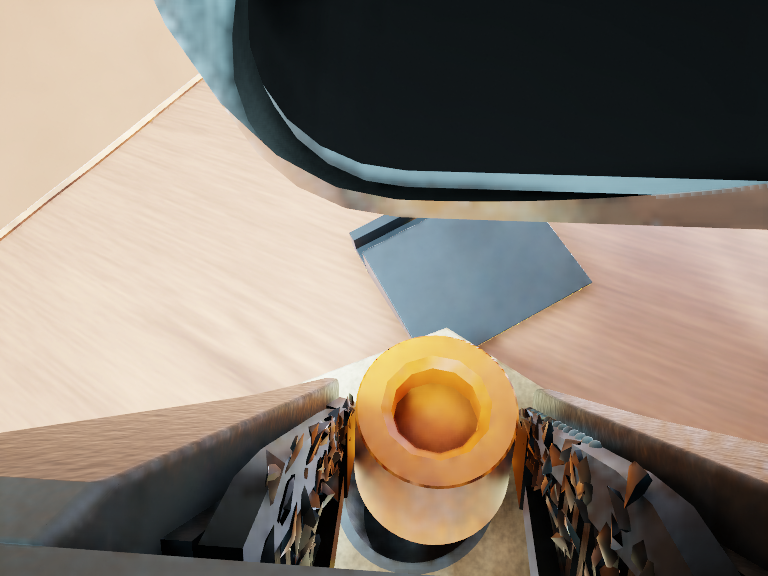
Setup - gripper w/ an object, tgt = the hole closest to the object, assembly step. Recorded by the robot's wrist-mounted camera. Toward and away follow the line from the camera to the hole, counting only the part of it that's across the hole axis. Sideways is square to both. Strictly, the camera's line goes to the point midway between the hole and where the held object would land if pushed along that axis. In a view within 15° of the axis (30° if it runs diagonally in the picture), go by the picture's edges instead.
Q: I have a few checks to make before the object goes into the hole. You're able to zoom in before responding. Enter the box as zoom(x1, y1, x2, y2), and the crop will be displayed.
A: zoom(260, 246, 590, 576)
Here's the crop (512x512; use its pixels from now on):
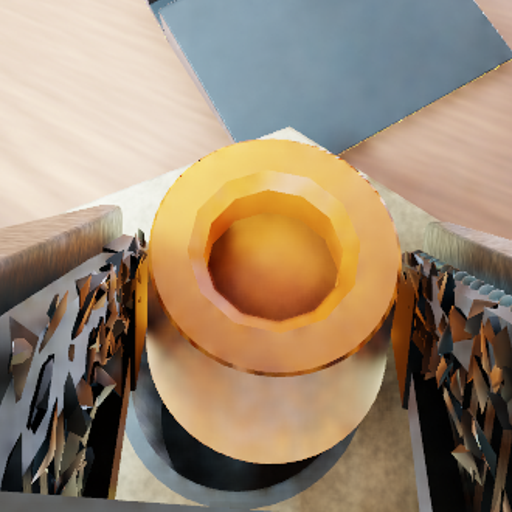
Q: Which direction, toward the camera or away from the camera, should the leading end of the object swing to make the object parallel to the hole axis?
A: toward
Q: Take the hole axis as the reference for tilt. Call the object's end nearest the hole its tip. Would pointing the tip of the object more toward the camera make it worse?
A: No
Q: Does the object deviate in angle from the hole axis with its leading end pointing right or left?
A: left
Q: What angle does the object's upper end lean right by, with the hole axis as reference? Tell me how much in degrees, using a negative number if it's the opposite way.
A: 8
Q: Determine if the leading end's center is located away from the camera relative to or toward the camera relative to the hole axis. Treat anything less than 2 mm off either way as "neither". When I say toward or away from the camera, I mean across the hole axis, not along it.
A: toward
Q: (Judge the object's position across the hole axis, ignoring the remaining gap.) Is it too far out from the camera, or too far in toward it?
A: Too far in toward the camera, 2.8 mm.
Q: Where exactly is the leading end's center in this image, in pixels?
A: (265, 335)
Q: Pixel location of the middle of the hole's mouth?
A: (239, 370)
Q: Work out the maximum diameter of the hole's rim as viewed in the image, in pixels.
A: 228 px
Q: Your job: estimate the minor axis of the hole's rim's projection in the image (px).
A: 217 px
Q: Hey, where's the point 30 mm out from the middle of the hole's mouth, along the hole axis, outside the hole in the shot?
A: (190, 279)
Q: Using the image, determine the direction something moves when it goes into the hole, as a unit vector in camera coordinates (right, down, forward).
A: [0.22, 0.61, 0.76]
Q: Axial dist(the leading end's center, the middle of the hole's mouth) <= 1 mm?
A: no
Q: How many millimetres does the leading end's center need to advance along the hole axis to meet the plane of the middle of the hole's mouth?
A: 13.2 mm
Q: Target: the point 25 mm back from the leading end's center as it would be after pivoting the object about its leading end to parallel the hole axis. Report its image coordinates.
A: (227, 246)
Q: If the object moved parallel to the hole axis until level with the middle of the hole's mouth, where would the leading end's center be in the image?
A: (280, 370)
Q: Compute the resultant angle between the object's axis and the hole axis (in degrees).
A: 11 degrees
